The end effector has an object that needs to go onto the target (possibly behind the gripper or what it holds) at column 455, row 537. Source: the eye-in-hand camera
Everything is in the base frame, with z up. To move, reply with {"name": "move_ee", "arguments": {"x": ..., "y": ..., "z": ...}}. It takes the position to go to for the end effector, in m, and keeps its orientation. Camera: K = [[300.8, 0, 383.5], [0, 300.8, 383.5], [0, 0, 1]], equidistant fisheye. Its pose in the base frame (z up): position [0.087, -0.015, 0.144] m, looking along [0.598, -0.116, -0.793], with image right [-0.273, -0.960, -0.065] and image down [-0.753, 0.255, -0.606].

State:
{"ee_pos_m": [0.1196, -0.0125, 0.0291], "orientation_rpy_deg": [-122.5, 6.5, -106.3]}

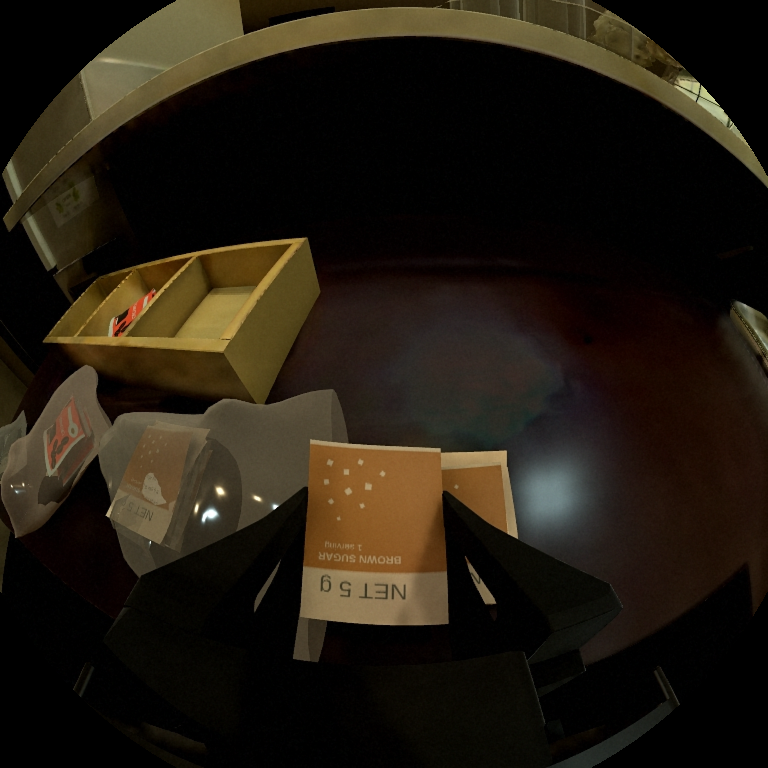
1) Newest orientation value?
[-122.5, 6.5, -106.3]

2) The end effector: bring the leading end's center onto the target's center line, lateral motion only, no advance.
{"name": "move_ee", "arguments": {"x": 0.1122, "y": -0.0402, "z": 0.0291}}
